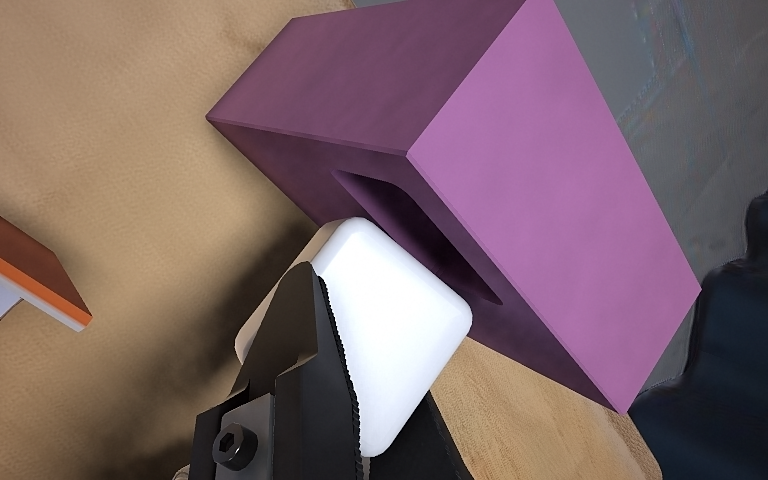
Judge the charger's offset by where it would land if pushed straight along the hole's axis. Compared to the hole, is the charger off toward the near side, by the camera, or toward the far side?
Toward the far side, 14.3 mm.
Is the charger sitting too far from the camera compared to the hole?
Yes
